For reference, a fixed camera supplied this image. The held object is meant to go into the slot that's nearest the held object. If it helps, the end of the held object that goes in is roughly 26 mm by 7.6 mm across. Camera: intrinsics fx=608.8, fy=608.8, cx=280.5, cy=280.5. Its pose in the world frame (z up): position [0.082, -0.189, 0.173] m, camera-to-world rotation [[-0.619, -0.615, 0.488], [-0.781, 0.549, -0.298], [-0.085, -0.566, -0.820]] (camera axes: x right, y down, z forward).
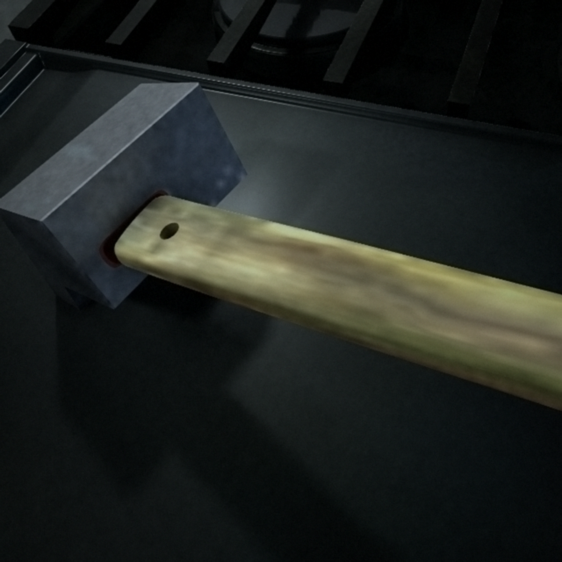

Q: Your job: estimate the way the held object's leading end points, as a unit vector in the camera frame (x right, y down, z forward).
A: [-0.70, -0.21, 0.68]

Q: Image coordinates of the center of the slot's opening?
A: [138, 228]

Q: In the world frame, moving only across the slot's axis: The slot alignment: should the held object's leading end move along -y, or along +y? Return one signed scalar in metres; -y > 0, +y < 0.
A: 0.0014

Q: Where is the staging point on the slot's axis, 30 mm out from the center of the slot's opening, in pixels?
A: [195, 244]

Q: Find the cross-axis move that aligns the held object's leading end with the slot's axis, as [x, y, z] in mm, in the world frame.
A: [-0.4, -1.4, -1.8]

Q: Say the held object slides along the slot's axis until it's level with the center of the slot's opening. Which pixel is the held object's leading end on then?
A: [132, 226]

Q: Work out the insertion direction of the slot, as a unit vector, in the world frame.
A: [0.89, 0.23, -0.38]

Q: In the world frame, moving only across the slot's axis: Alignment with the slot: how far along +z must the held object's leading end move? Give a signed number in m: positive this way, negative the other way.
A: -0.0018

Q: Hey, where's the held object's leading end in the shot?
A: [138, 227]

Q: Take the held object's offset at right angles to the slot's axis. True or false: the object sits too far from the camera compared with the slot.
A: False

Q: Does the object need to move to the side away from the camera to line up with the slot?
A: Yes

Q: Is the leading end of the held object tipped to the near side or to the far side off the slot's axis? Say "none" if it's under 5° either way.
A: none

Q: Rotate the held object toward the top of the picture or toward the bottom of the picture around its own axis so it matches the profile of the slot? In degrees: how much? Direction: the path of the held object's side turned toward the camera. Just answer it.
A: up, 6°

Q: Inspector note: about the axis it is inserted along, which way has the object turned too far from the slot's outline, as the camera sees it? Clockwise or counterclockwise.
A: counterclockwise
